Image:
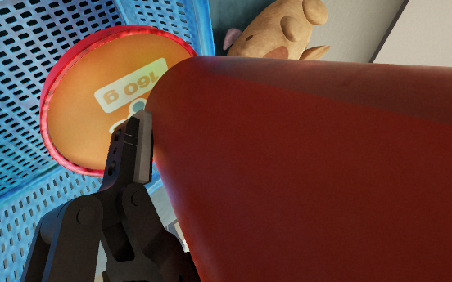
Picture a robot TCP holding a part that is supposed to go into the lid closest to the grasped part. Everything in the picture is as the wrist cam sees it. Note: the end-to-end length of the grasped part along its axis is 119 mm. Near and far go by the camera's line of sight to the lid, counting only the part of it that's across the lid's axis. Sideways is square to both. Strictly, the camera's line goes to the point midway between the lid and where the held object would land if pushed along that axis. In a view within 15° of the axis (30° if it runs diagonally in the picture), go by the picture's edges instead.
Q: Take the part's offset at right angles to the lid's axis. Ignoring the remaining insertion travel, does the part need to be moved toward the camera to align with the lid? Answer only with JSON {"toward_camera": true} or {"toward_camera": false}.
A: {"toward_camera": true}
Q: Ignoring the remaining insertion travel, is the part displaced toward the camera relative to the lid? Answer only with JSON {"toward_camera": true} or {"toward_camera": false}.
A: {"toward_camera": false}
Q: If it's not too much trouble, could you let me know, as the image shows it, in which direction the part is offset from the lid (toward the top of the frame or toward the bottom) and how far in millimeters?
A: Toward the top of the frame, 28 mm
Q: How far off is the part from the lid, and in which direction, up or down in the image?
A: 28 mm up
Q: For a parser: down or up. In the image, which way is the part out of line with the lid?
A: up
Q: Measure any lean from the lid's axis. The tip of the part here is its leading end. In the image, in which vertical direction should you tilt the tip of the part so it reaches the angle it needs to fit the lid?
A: Up
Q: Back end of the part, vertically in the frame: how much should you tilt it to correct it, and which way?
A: 2°, down
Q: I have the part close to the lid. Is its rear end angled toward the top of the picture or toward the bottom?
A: Top
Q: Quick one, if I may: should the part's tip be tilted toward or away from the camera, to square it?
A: Toward
